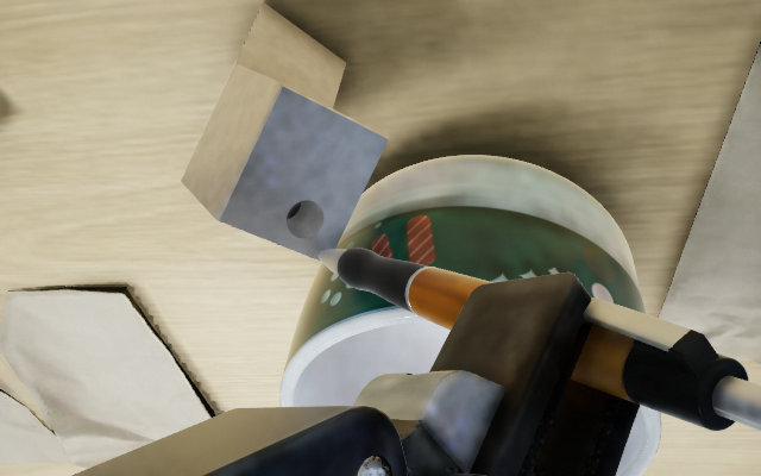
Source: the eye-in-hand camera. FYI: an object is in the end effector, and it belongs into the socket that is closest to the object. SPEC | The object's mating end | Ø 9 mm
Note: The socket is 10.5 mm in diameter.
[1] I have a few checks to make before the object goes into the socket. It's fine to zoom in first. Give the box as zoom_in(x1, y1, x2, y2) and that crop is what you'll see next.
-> zoom_in(230, 140, 410, 320)
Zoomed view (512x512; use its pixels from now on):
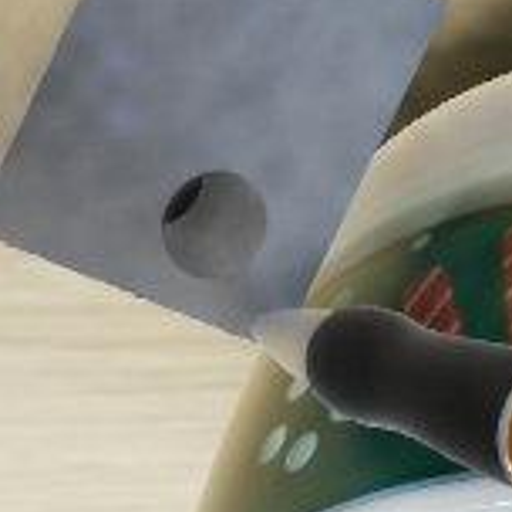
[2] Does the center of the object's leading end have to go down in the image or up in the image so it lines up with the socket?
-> Up
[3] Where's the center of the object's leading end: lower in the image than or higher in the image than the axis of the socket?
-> Lower
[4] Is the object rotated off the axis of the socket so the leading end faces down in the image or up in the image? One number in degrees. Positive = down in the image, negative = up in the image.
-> 9
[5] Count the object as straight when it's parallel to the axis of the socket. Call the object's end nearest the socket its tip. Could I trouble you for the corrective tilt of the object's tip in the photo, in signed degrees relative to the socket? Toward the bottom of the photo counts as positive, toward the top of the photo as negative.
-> -9°
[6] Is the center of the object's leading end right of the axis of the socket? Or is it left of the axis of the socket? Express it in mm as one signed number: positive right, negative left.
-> 4.1
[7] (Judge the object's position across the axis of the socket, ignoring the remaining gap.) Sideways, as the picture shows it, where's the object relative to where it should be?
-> Too far right
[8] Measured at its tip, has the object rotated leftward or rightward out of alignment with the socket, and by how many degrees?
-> Leftward, 5°
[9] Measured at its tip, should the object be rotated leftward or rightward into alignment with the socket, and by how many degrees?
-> Rightward, 5°
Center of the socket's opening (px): [215, 225]
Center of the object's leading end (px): [264, 328]
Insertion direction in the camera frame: [-0.42, -0.29, 0.86]
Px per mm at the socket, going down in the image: 10.3
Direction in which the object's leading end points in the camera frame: [-0.49, -0.13, 0.86]
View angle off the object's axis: 27°
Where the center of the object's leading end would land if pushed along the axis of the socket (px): [258, 323]
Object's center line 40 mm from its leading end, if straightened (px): [442, 483]
